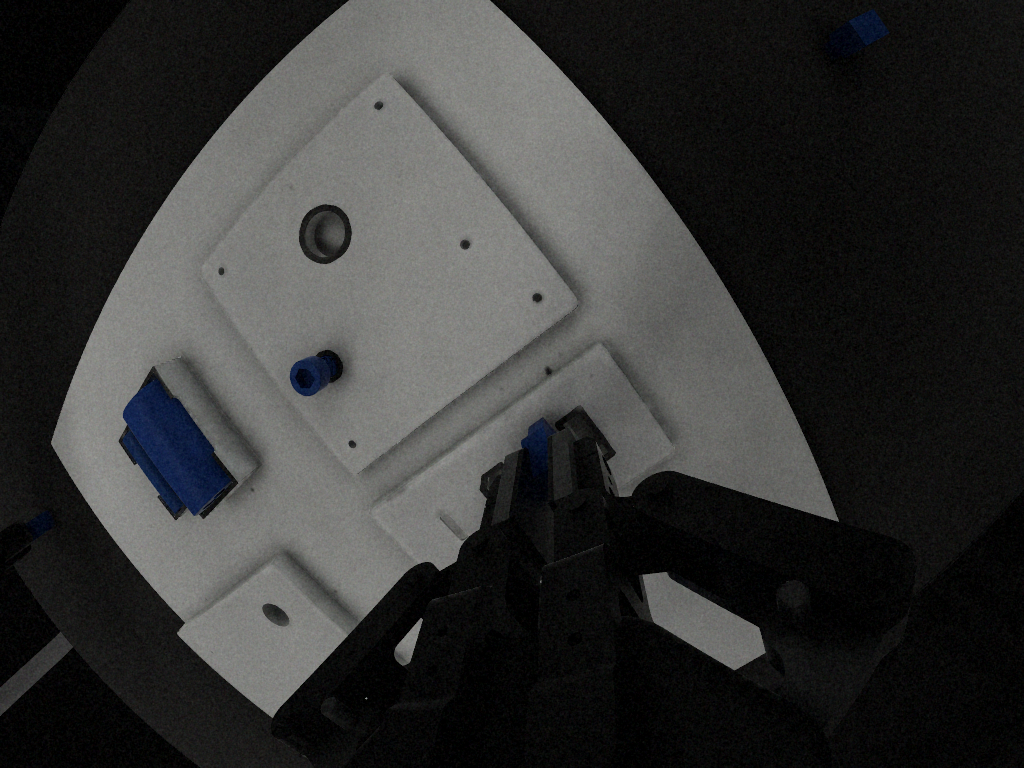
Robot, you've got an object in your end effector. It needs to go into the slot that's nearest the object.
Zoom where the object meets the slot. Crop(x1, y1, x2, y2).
crop(460, 320, 650, 510)
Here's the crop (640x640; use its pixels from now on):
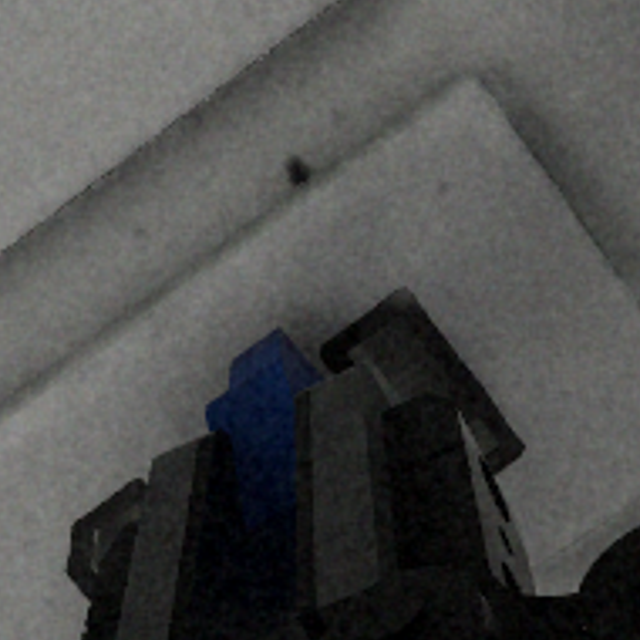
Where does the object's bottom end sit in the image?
[309, 405]
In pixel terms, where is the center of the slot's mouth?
[424, 401]
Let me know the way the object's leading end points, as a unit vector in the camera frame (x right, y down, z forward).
[0.07, -0.38, 0.92]
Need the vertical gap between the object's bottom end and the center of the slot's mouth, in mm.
3.1
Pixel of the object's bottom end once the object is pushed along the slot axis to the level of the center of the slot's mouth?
[308, 394]
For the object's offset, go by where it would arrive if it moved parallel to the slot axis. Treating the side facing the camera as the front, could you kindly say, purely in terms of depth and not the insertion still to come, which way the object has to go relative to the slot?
Toward the back
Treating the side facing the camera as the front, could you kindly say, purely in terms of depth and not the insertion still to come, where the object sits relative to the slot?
In front of it
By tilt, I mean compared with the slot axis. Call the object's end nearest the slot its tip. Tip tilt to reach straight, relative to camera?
6° away from the camera.
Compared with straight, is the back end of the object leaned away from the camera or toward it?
Away from the camera
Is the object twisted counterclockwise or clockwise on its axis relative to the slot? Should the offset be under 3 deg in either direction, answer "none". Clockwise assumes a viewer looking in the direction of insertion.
none
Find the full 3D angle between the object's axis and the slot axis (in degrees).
7
